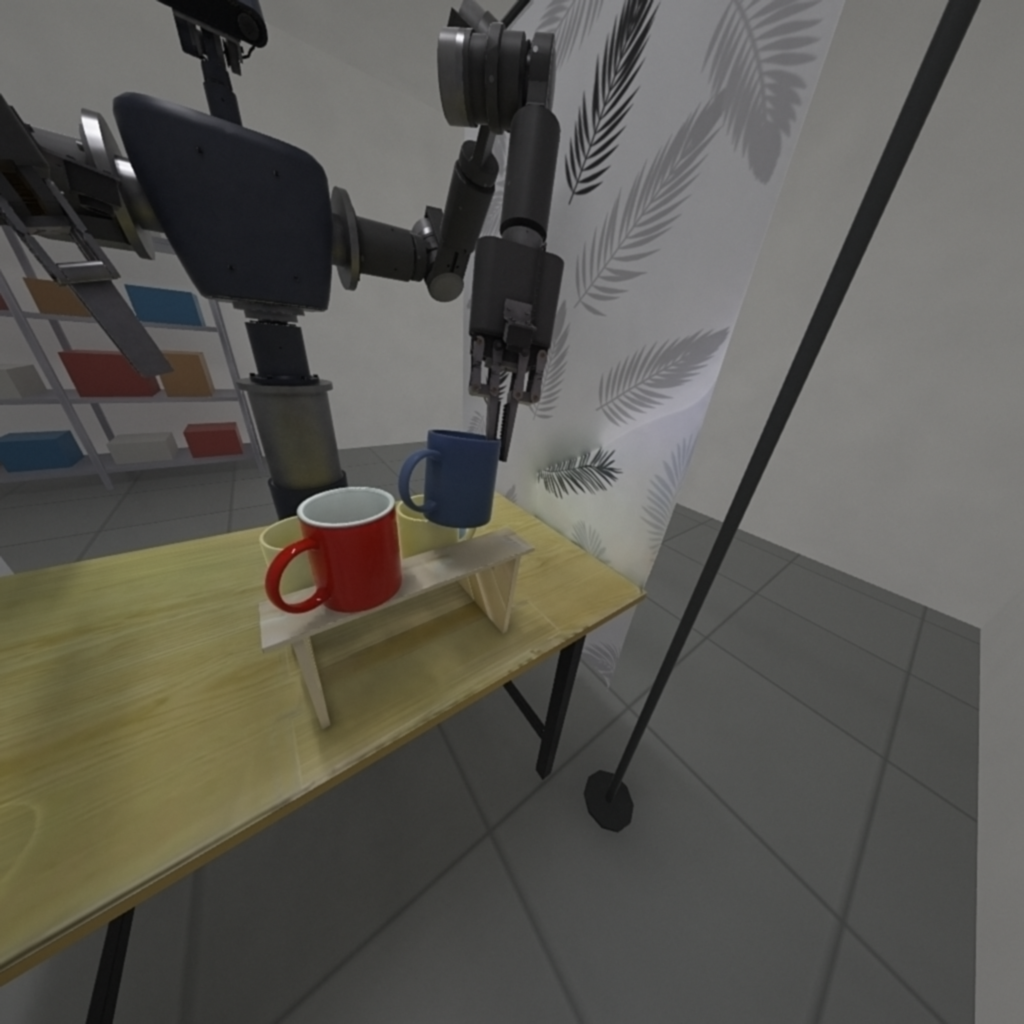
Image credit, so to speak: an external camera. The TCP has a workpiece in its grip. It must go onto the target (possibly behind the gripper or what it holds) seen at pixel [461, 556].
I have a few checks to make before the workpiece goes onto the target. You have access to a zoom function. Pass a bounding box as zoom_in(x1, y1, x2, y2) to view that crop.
zoom_in(280, 440, 590, 750)
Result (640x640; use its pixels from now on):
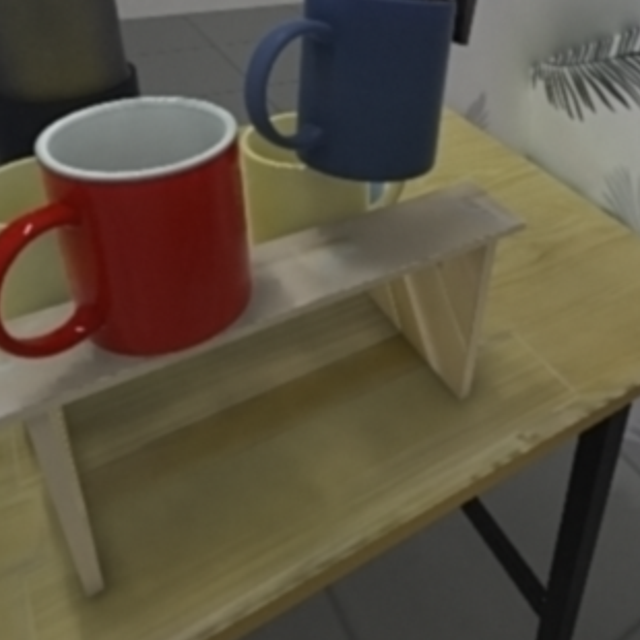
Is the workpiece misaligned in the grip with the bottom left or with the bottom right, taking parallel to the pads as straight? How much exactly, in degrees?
Right, 1°
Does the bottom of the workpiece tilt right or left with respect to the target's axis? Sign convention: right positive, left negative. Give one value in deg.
-5
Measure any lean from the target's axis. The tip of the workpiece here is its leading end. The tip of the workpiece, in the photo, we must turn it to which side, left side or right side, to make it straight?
right
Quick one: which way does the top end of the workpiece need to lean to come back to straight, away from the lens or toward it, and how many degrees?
Toward the lens, 9°
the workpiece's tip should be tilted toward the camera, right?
no
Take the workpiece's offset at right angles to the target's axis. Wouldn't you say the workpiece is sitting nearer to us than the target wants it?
No
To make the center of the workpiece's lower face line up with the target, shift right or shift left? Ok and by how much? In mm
Right, 5.2 mm
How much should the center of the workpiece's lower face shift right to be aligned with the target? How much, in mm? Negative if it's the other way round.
5.2
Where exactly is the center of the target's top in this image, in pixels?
[374, 240]
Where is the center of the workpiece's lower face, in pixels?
[366, 159]
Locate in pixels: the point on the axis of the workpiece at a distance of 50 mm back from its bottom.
[374, 74]
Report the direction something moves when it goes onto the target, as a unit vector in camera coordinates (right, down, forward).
[-0.08, 0.89, 0.45]
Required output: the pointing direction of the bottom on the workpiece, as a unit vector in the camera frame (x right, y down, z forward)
[-0.14, 0.94, 0.30]
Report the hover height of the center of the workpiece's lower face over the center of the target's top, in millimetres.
50.8 mm
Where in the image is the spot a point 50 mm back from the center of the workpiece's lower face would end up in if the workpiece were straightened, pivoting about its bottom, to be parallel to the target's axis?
[365, 77]
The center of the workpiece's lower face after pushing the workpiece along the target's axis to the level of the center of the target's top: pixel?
[366, 232]
